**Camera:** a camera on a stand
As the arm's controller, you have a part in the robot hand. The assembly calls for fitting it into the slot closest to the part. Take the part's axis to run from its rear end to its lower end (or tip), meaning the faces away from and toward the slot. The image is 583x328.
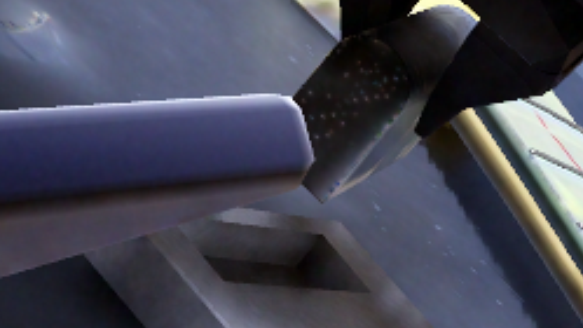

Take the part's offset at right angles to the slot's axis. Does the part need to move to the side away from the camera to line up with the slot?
No
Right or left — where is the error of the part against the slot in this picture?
Left
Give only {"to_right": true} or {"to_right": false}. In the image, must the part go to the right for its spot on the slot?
{"to_right": true}
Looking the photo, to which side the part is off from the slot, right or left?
Left
